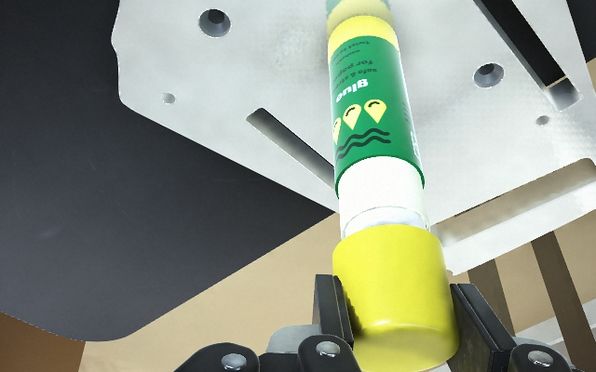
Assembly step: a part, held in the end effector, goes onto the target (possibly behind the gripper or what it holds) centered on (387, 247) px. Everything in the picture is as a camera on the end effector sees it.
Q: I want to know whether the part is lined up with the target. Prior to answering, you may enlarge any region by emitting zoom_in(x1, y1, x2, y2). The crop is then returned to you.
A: zoom_in(210, 92, 490, 372)
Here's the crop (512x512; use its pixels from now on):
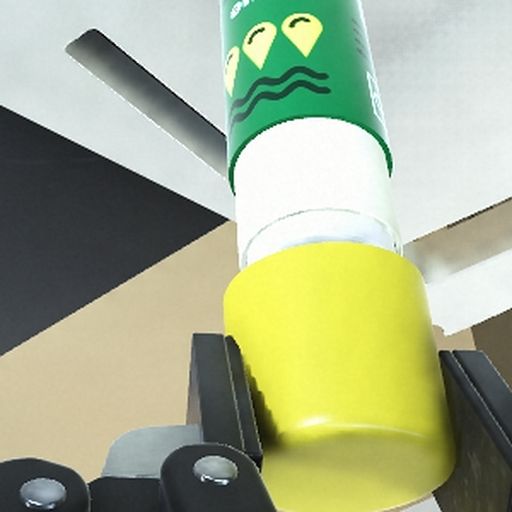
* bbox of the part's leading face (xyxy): [223, 240, 424, 348]
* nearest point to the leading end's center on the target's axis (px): (327, 318)
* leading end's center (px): (323, 298)
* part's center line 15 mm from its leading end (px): (334, 384)
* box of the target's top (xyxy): [248, 235, 399, 328]
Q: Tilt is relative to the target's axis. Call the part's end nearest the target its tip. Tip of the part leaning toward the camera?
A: Yes
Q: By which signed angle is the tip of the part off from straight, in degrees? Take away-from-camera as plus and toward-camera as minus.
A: -5.3°
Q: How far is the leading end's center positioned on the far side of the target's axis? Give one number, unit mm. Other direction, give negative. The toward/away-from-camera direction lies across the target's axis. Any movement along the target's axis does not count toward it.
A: -5.5
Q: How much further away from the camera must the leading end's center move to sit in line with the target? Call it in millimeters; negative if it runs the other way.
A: 5.5
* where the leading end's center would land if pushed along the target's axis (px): (319, 263)
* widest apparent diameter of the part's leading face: 202 px
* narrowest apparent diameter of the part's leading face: 107 px
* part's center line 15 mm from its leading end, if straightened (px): (333, 379)
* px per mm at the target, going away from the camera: 3.8
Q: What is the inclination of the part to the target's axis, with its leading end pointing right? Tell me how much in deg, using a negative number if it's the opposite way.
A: -0.3
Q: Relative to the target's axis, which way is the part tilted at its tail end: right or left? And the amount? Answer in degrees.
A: 0.3 degrees right
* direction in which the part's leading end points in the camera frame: [-0.01, -0.78, 0.63]
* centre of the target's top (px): (323, 284)
